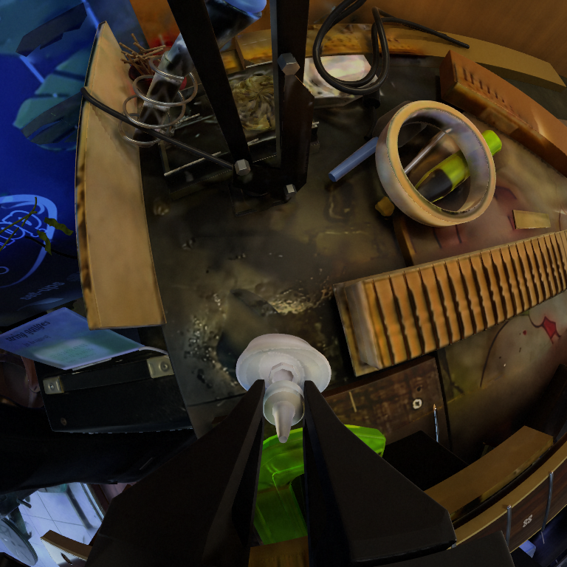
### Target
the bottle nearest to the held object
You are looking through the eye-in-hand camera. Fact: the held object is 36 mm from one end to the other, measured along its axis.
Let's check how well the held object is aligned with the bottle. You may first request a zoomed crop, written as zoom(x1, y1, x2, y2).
zoom(210, 350, 320, 460)
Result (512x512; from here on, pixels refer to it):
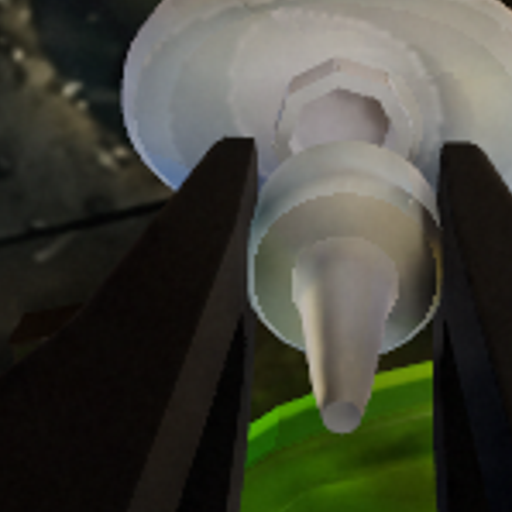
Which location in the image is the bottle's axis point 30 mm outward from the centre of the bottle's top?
(355, 242)
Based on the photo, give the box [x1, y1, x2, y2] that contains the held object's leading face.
[251, 140, 441, 314]
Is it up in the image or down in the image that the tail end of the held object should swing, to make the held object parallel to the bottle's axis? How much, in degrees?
3° up
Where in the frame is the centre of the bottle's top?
(343, 140)
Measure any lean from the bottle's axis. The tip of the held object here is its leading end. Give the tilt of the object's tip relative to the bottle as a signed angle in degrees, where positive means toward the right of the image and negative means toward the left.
+2°
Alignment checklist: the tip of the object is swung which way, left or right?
right
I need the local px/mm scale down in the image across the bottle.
11.0
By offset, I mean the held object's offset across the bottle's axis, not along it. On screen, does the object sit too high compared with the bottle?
No
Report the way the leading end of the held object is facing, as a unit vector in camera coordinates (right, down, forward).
[0.01, 0.06, 1.00]
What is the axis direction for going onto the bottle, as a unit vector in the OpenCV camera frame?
[-0.03, 0.11, 0.99]
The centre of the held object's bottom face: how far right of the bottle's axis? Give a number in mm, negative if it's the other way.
0.2
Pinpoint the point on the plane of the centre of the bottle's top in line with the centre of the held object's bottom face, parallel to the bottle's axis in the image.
(345, 222)
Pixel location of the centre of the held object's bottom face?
(346, 229)
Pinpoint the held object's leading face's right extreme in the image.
(441, 228)
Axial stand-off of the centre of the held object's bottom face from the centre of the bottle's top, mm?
Hard to tell from nearly end-on: about 0 to 13 mm. A look from the side would settle it.
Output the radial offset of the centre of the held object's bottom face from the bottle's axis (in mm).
7.6
